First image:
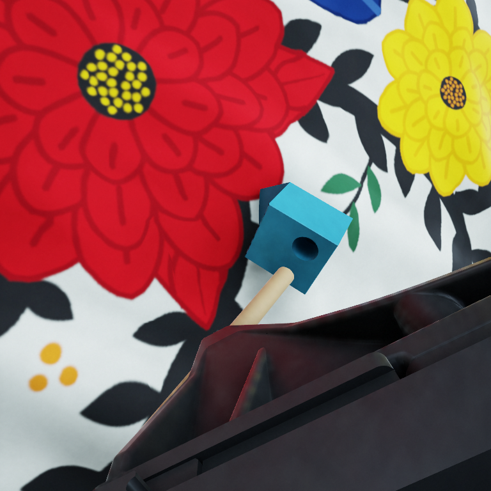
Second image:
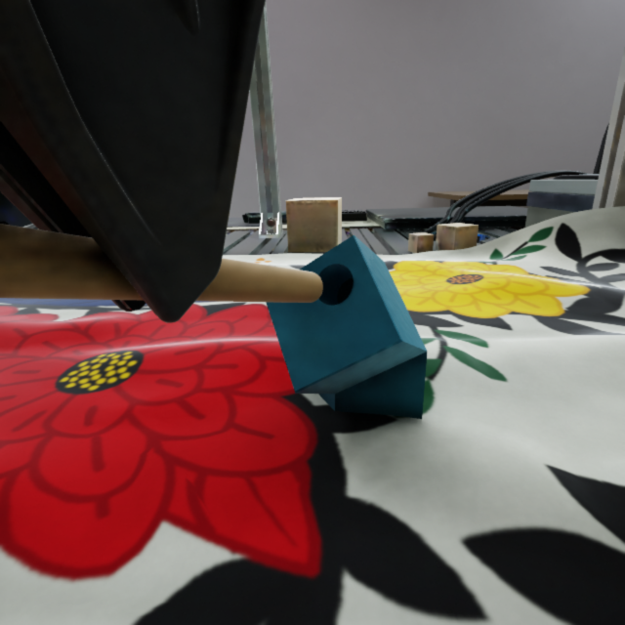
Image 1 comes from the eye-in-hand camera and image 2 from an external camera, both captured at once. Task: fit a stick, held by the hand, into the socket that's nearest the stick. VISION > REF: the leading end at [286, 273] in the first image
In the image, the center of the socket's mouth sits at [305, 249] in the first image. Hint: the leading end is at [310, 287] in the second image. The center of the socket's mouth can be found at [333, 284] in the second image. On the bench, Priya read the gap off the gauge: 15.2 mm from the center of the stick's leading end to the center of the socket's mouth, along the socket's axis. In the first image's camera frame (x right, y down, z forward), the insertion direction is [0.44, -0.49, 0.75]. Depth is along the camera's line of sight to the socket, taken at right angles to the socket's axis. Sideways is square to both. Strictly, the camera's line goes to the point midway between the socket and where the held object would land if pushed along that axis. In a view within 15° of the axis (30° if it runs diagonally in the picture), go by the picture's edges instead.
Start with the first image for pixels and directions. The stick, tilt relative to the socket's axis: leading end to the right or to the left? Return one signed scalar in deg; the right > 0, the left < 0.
+5

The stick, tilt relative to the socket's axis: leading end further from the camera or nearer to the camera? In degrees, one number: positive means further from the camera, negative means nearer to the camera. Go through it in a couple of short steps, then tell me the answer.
If it were straight, the stick would be seen about 41° from end-on
It's seen about 51° from end-on
Its tail end leans 51 - 41 = 10° further from the camera, so its leading end points nearer to the camera
So: -10

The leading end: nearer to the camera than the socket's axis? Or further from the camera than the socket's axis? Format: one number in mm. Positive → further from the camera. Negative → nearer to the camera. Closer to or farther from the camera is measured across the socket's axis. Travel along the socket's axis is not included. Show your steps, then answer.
The first image: leading end at [286, 273], socket at [305, 249]
The second image: leading end at [310, 287], socket at [333, 284]
Let g be the gap along the axis, d the offset away from the first image's camera, and s the offset to the right in the first image
s ≈ -0.7 mm
In the first image it looks 12.9 mm out along the axis: 0.59 g + 0.81 d = 12.9
In the second image it looks 4.7 mm out along the axis: 0.51 g - 0.69 d - 0.51 s = 4.7
Solving: g = 15.1 mm, d = 4.9 mm
So: +4.9
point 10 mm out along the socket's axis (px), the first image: [297, 260]
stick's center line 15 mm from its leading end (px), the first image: [268, 295]
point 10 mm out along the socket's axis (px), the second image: [317, 275]
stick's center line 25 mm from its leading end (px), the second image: [246, 282]
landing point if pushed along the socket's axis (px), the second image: [337, 300]
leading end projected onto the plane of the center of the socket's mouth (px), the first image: [298, 255]
